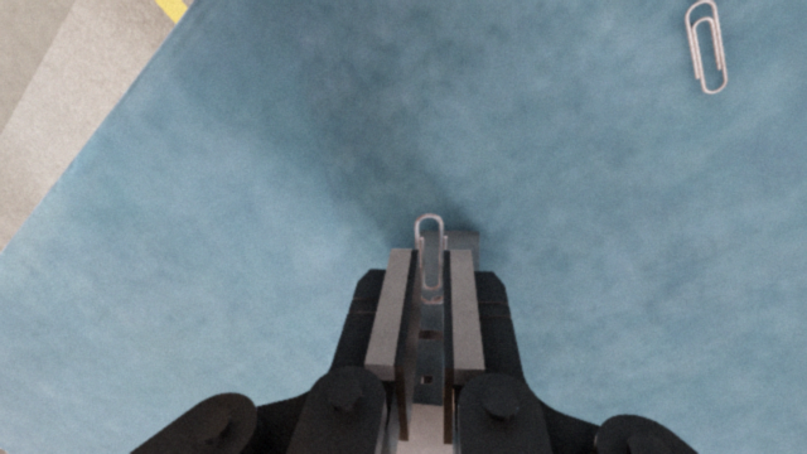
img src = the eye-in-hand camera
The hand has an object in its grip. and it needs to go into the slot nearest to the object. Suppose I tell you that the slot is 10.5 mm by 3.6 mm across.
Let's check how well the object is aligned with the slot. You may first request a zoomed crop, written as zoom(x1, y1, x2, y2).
zoom(320, 190, 490, 360)
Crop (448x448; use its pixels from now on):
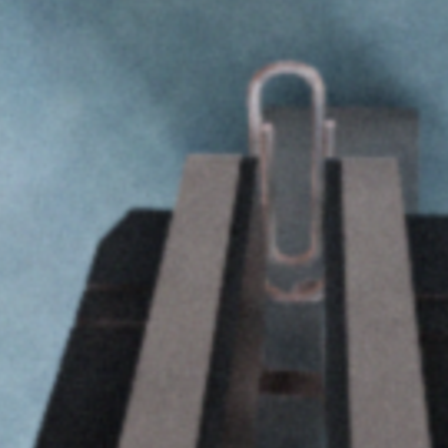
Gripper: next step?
Turn the object 10 degrees clockwise, as seen from its tail end. Then slide it straight in.
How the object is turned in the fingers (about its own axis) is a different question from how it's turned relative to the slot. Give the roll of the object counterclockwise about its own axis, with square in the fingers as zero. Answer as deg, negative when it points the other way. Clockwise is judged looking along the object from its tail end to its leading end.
7
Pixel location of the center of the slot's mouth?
(297, 383)
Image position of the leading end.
(295, 302)
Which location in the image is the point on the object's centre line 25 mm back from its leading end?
(290, 92)
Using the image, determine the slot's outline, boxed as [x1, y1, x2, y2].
[248, 369, 346, 398]
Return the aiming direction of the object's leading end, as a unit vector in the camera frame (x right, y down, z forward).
[0.05, 0.86, 0.51]
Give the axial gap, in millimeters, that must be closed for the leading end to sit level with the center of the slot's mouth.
10.5 mm
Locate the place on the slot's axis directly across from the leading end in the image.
(294, 306)
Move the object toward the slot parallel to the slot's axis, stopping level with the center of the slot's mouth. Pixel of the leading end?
(298, 379)
